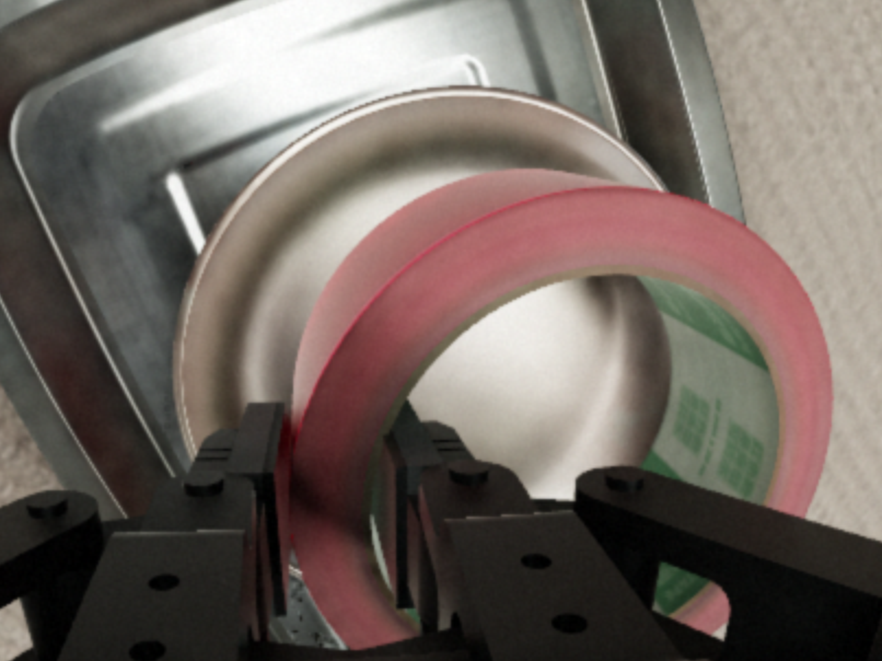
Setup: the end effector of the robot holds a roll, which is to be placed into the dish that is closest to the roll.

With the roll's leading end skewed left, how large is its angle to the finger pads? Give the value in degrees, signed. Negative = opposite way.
0
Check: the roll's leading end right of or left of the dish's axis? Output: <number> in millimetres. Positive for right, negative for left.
8.3
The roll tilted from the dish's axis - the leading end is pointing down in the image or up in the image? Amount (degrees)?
Down, 2°
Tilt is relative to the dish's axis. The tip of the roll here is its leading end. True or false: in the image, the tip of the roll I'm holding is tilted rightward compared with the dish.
True
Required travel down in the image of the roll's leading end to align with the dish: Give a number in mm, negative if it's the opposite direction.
1.6
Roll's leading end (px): [523, 401]
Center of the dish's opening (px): [467, 382]
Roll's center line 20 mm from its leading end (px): [552, 438]
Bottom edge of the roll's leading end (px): [512, 584]
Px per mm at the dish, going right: 4.0
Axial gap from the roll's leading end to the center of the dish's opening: 16.8 mm
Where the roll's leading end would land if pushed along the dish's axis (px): [499, 373]
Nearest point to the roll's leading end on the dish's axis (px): [488, 411]
